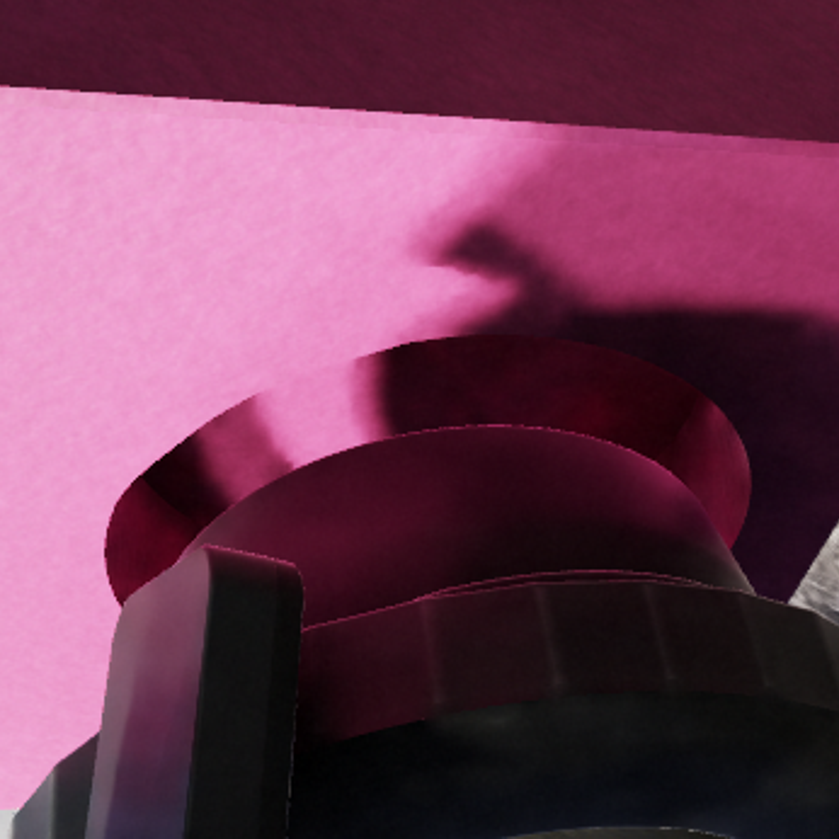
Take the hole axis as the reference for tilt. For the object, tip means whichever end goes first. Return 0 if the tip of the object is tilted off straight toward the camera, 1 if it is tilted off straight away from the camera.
1

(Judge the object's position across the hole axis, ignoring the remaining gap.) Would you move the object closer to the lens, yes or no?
Yes

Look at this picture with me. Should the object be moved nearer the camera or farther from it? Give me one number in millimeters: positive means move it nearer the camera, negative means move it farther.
+3.1 mm

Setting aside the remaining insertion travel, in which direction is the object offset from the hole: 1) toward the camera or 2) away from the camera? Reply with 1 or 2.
2
